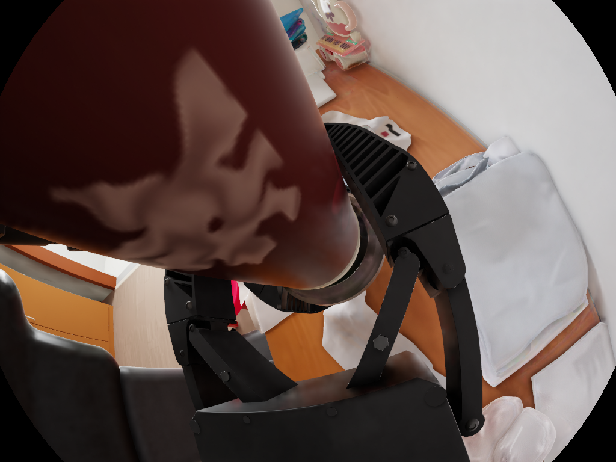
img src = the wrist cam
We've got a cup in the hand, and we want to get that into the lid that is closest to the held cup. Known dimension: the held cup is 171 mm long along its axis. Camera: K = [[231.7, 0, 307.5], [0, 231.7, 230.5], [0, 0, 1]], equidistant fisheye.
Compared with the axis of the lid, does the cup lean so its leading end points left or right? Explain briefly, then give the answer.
Leading end at (312, 240)
50 mm back along its center line: (275, 210)
If it were straight, that would be at (270, 205)
The difference has a component of 5.0 px right
At about 1.82 px/mm, that's 5.0 / 1.82 = 2.7 mm
Its back end leans asin(2.7 / 50) = 3° that way, so its leading end points left
=> left

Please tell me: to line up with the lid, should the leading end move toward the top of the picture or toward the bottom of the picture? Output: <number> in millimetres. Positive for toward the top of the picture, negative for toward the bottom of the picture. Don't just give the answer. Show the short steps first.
Leading end at (312, 240), lid at (320, 240)
Gap along the axis ≈ 14.9 mm
Pushed straight in, it lands at (320, 248)
Its miss has a component of 7.7 px toward the bottom of the picture
Scale that way ≈ 1.3 px/mm
Offset = 7.7 / 1.3 = 5.9 mm
=> 5.9

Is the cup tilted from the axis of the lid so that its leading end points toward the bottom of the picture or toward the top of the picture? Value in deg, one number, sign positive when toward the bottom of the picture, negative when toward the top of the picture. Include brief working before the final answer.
Leading end at (312, 240)
50 mm back along its center line: (275, 210)
If it were straight, that would be at (270, 205)
The difference has a component of 6.7 px toward the bottom of the picture
At about 1.81 px/mm, that's 6.7 / 1.81 = 3.7 mm
Its back end leans asin(3.7 / 50) = 4° that way, so its leading end points toward the top of the picture
=> -4

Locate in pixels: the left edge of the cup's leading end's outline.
(269, 247)

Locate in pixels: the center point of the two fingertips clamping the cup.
(261, 162)

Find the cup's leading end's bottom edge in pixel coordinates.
(313, 289)

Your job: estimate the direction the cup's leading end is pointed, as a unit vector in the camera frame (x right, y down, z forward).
[0.36, 0.32, 0.88]

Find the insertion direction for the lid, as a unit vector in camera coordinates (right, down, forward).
[0.41, 0.38, 0.83]

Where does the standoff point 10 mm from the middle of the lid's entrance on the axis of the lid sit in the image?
(315, 235)

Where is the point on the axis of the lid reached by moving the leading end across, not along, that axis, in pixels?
(312, 232)
